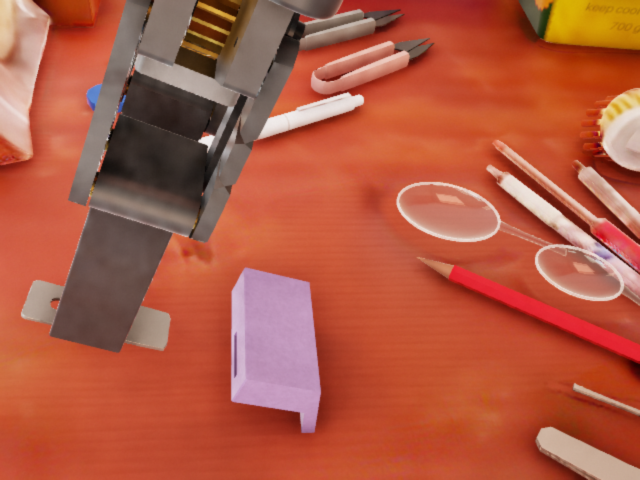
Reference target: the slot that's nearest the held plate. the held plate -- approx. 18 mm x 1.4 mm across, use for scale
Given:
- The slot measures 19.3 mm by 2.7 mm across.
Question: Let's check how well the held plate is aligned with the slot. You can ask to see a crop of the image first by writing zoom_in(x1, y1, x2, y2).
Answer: zoom_in(0, 100, 380, 480)
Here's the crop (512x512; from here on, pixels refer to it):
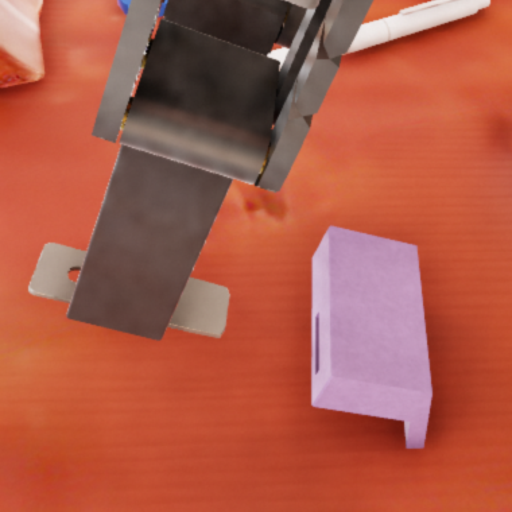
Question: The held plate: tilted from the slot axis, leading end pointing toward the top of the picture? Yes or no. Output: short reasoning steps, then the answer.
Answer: Leading end at [227, 313]
30 mm back along its center line: [110, 284]
If it were straight, that would be at [109, 290]
The difference has a component of 6.5 px toward the top of the picture
At about 4.04 px/mm, that's 6.5 / 4.04 = 1.6 mm
Its back end leans asin(1.6 / 30) = 3° that way, so its leading end points toward the bottom of the picture
Answer: no
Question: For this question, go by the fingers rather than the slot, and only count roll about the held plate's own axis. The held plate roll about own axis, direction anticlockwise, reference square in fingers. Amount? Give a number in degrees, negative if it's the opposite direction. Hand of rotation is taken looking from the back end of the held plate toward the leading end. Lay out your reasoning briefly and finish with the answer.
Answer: Across its leading end, its midline runs from [223, 337] to [230, 289]
Square in the fingers, that would run from [223, 338] to [230, 289]
So it's rolled about 2° anticlockwise
Answer: 2
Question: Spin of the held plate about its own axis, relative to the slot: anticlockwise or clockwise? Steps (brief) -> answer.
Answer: Across its leading end, its midline runs from [223, 337] to [230, 289]
Matched to the slot, that would run from [222, 340] to [231, 287]
So it's rolled about 6° anticlockwise
Answer: anticlockwise
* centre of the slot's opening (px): [317, 342]
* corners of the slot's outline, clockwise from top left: [318, 311], [319, 370], [315, 375], [315, 316]
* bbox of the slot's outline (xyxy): [315, 311, 319, 375]
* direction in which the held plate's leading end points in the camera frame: [0.91, 0.28, 0.32]
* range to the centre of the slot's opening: 25.1 cm
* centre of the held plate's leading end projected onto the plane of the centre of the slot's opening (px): [319, 330]
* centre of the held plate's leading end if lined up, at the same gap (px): [224, 325]
